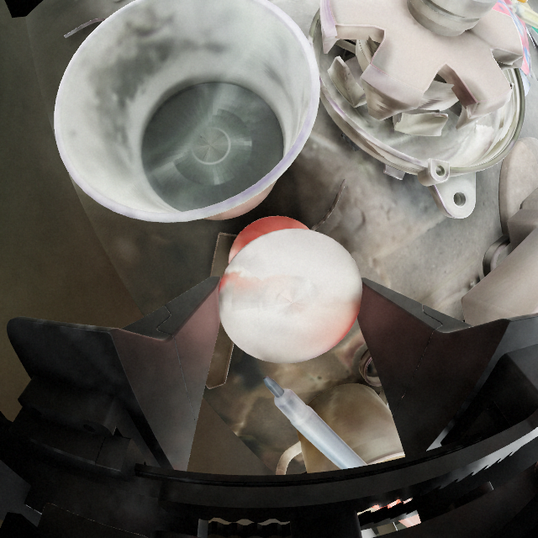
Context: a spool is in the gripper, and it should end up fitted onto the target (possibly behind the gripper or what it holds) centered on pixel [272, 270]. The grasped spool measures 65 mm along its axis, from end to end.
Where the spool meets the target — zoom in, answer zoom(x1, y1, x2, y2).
zoom(170, 170, 380, 380)
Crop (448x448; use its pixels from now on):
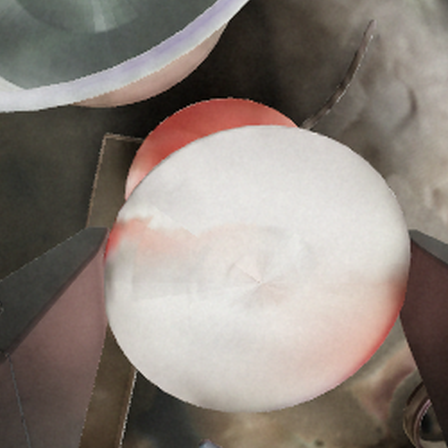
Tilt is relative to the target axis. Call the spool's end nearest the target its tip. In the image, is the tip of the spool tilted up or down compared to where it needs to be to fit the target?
up
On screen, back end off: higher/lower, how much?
Lower, 5°
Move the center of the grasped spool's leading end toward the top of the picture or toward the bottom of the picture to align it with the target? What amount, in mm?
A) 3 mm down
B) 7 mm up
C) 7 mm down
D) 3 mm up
C
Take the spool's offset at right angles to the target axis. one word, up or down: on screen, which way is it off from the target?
up
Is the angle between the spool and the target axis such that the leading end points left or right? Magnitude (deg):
Right, 1 degree
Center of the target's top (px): (218, 214)
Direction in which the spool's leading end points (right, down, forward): [-0.06, -0.26, 0.96]
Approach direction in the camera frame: [-0.08, -0.17, 0.98]
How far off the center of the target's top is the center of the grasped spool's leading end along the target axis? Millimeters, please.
Hard to tell when looking along the axis: roughly 5 to 23 mm. A side view would help.
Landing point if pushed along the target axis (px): (222, 191)
